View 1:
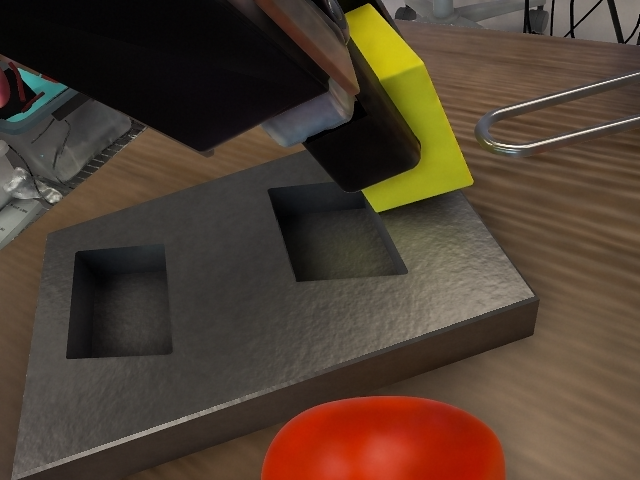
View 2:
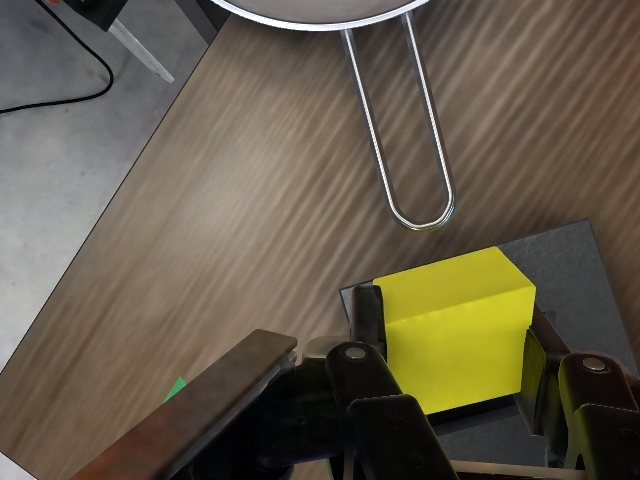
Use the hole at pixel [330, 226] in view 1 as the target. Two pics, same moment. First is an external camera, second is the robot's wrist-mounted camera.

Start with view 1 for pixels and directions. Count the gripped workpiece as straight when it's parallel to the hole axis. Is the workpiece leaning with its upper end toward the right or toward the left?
Its upper end is leaning toward the left.
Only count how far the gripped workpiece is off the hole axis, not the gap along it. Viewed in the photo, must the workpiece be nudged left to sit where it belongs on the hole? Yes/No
Yes
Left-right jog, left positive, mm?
23.2 mm
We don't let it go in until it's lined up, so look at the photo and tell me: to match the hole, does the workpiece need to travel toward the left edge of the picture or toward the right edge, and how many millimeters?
Toward the left edge, 23.2 mm
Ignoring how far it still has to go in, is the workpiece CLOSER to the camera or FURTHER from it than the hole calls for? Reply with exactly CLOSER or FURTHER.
FURTHER
